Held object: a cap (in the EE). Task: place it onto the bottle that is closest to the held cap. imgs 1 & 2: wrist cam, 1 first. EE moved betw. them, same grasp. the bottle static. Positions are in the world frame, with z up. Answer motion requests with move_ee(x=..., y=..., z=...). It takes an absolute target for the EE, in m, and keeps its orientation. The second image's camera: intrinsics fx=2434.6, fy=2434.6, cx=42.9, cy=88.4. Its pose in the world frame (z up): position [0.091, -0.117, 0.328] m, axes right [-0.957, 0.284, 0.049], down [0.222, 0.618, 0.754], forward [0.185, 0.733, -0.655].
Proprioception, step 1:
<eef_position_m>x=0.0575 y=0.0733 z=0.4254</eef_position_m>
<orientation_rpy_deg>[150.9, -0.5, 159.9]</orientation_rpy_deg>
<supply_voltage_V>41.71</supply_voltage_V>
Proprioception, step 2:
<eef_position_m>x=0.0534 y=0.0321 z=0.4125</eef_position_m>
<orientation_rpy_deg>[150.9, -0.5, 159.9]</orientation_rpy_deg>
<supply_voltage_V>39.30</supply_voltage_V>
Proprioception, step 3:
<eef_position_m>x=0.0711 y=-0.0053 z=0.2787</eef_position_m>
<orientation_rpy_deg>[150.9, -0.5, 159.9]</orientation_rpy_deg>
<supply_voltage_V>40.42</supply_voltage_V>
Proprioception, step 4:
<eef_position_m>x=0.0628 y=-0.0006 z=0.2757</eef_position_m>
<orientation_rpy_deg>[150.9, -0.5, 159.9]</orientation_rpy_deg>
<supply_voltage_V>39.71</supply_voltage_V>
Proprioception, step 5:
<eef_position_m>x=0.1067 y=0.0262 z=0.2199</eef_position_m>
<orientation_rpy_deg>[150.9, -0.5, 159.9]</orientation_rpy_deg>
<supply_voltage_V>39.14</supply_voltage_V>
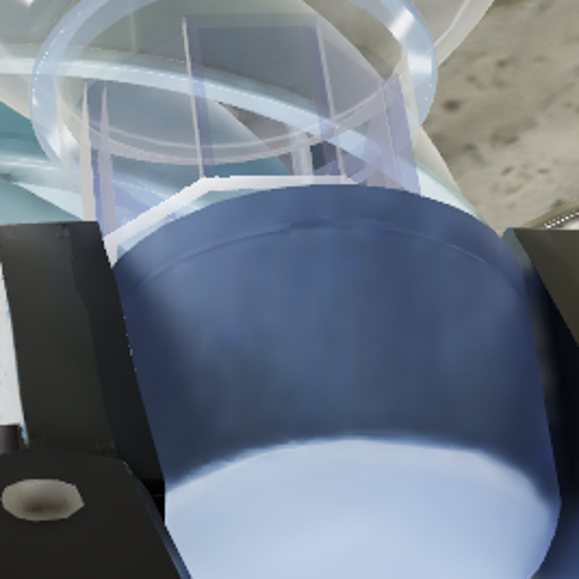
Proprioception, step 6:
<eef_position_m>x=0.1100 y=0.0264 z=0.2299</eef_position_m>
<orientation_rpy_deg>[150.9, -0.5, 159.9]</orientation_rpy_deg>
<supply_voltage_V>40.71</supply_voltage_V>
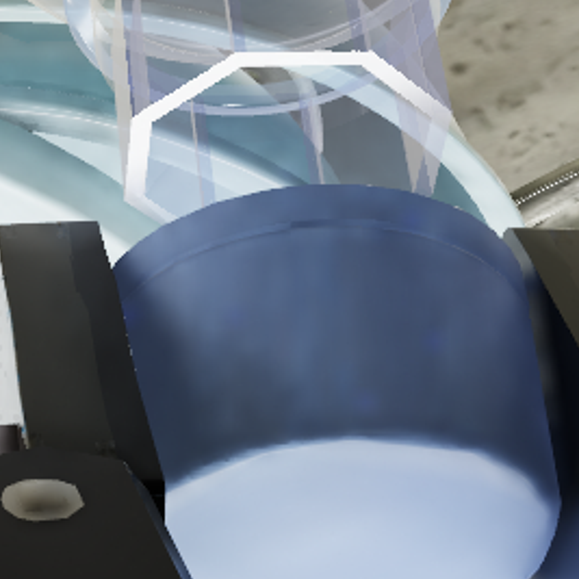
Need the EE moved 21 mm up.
move_ee(x=0.1100, y=0.0264, z=0.2509)
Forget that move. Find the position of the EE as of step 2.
x=0.0534 y=0.0321 z=0.4125
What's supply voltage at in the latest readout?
40.71 V
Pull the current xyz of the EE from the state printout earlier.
x=0.1100 y=0.0264 z=0.2299
